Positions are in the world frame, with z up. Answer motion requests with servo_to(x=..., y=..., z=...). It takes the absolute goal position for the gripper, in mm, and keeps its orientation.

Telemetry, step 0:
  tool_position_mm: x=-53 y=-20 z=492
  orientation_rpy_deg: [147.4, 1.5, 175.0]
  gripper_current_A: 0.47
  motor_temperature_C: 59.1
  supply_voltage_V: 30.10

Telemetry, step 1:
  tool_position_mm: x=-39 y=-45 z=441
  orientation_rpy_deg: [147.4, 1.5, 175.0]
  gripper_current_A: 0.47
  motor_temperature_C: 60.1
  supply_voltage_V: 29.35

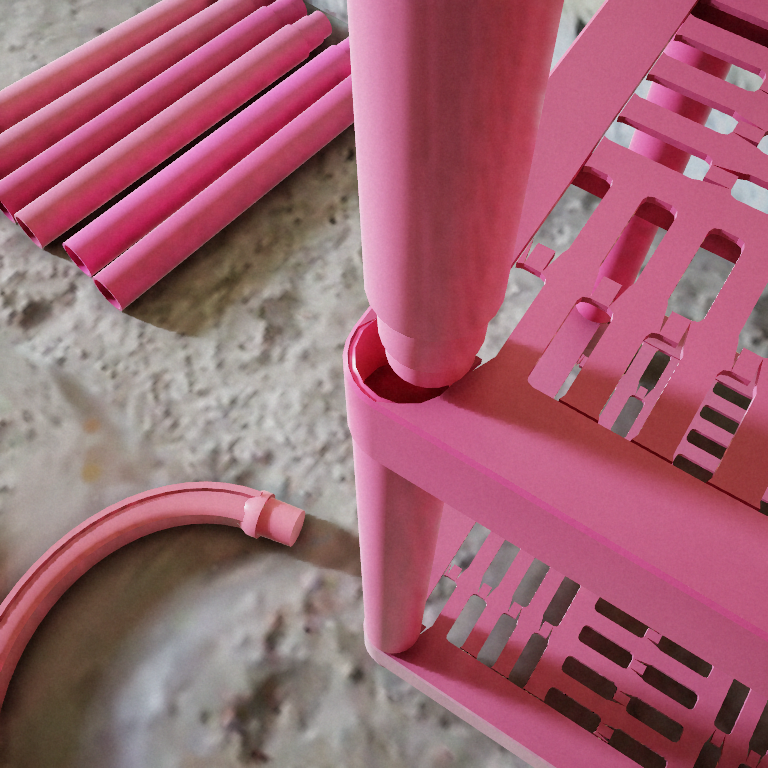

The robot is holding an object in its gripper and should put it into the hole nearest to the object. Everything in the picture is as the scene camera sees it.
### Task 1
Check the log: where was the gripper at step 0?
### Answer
x=-53 y=-20 z=492

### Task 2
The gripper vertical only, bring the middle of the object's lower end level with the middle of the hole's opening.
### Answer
servo_to(x=-39, y=-45, z=438)
